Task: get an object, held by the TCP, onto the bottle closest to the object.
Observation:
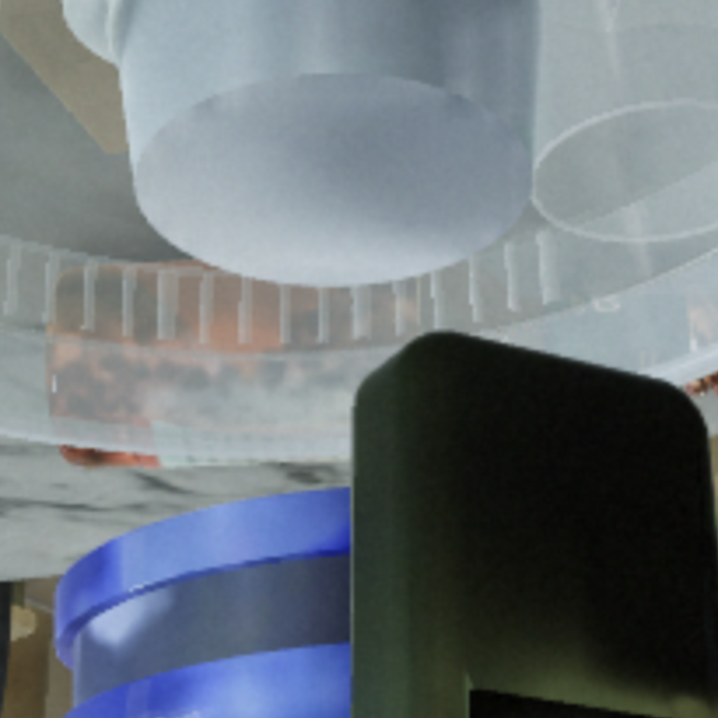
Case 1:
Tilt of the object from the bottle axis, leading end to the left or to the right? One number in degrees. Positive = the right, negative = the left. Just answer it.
-3

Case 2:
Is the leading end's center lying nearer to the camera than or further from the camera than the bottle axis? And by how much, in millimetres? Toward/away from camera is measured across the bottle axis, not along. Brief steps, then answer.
Leading end at (350, 581), bottle at (335, 191)
Gap along the axis ≈ 30.0 mm
Pushed straight on, it lands at (340, 209)
Its miss has a component of 18.5 px further from the camera
Scale that way ≈ 6.79 px/mm
Offset = 18.5 / 6.79 = 2.7 mm
=> further, 2.7 mm

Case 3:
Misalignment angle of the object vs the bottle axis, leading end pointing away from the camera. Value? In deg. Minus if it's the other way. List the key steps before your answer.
If it were straight, the object would be seen about 71° from end-on
It's seen about 74° from end-on
Its rear end leans 74 - 71 = 3° further from the camera, so its leading end points nearer to the camera
=> -3

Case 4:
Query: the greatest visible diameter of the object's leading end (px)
586 px

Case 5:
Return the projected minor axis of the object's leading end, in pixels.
167 px

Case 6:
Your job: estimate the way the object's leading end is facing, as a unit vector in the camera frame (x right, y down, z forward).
[-0.08, -0.89, 0.45]

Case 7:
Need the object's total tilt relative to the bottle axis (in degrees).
4 deg
